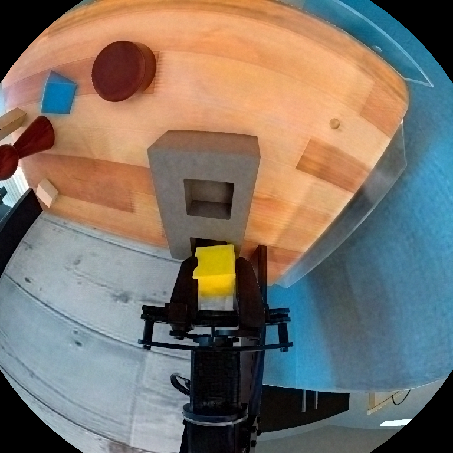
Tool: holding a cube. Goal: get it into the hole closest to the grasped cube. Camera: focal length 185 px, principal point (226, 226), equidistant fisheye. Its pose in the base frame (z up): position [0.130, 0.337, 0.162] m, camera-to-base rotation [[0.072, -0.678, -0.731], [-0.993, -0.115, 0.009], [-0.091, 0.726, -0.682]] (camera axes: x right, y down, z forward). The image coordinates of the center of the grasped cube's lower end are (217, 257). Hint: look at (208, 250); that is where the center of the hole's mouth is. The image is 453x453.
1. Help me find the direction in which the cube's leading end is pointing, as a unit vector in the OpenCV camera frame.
[-0.02, -0.64, 0.77]
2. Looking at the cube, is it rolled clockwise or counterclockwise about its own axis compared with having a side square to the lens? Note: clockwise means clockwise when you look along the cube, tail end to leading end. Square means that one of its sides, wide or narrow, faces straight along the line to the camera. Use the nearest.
Counterclockwise
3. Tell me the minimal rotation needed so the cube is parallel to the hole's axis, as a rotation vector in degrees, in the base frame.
[-6, -7, 0]
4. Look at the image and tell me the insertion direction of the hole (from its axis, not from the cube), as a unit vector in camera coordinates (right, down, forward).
[0.09, -0.73, 0.68]
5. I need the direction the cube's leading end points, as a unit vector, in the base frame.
[-0.13, 0.10, -0.99]
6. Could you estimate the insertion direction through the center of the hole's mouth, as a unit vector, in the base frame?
[0.00, 0.00, -1.00]
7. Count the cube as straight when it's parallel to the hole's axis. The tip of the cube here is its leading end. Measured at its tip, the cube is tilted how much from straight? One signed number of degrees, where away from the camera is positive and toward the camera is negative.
+8°
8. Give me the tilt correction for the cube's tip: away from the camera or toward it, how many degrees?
Toward the camera, 8°
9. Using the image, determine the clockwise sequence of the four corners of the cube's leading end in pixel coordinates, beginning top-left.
(195, 246), (233, 243), (236, 266), (203, 269)
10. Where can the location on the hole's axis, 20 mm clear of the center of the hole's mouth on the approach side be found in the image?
(204, 271)
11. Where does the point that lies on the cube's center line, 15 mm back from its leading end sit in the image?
(216, 272)
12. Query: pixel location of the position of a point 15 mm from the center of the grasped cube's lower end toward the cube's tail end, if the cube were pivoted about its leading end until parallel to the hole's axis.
(214, 273)
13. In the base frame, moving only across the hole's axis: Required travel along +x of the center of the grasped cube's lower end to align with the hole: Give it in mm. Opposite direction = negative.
0.2
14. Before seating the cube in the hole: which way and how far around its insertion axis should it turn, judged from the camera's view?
clockwise 11°
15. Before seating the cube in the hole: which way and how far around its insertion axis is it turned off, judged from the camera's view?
counterclockwise 11°
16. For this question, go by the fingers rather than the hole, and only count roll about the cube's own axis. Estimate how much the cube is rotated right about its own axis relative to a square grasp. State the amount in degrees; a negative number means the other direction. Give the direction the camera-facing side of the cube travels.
-9
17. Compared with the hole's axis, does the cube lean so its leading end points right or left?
Left
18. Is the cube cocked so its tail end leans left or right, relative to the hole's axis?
Right
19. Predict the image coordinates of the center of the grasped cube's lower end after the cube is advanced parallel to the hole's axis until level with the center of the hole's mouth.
(217, 251)
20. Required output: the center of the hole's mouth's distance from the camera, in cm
15.2 cm
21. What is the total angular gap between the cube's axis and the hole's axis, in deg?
9
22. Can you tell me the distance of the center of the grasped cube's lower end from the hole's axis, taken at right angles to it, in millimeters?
7.9
